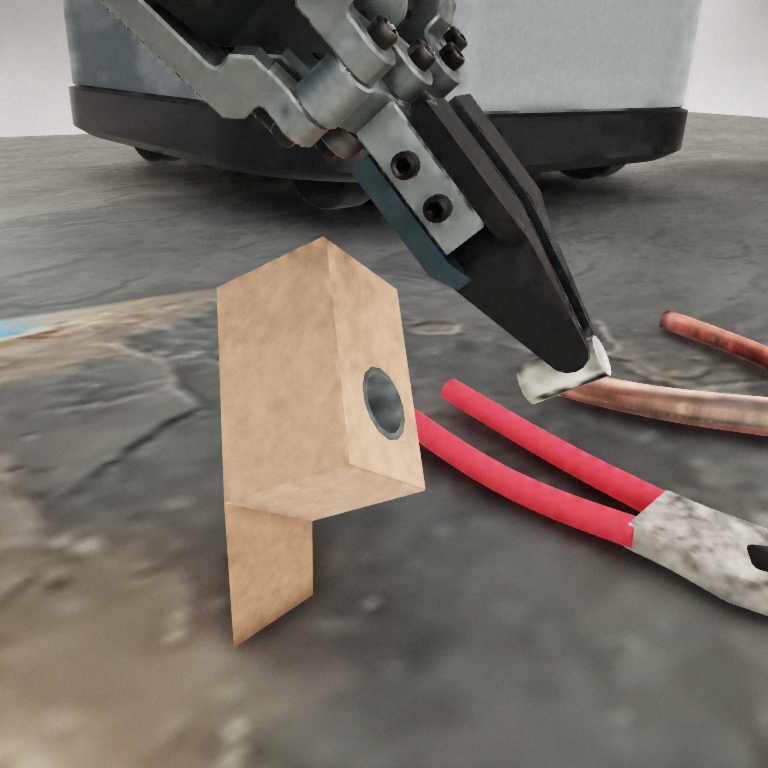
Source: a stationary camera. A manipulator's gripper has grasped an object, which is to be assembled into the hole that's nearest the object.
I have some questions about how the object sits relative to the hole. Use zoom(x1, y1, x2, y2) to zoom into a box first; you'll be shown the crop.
zoom(240, 230, 640, 630)
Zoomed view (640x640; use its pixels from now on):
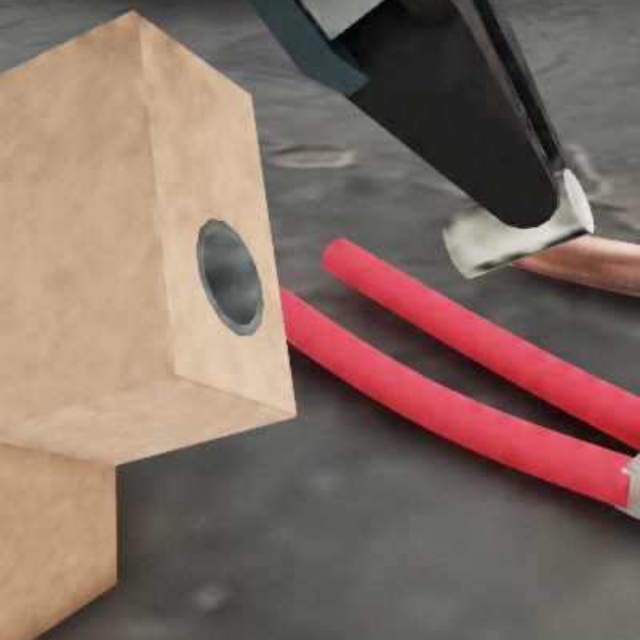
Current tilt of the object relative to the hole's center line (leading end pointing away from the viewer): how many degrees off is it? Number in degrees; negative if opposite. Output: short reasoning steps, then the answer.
If it were straight, the object would be seen about 73° from end-on
It's seen about 72° from end-on
Its rear end leans 73 - 72 = 1° toward the viewer, so its leading end points away from the viewer
Answer: +1
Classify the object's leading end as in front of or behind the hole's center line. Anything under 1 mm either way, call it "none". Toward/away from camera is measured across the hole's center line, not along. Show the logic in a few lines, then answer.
Leading end at [458, 247], hole at [231, 277]
Gap along the axis ≈ 33.1 mm
Pushed straight in, it lands at [255, 313]
Its miss has a component of 11.7 px away from the viewer
Scale that way ≈ 3.05 px/mm
Offset = 11.7 / 3.05 = 3.8 mm
Answer: behind
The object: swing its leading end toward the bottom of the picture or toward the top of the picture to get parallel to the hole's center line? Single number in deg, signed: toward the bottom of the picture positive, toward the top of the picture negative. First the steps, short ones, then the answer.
Leading end at [458, 247]
10 mm back along its center line: [525, 221]
If it were straight, that would be at [527, 225]
The difference has a component of 4.5 px toward the top of the picture
At about 7.45 px/mm, that's 4.5 / 7.45 = 0.6 mm
Its rear end leans asin(0.6 / 10) = 3° that way, so its leading end points toward the bottom of the picture
Answer: -3
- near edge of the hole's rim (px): [207, 284]
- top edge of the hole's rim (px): [215, 229]
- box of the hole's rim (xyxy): [203, 230, 257, 324]
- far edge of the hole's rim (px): [252, 271]
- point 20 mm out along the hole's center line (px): [350, 236]
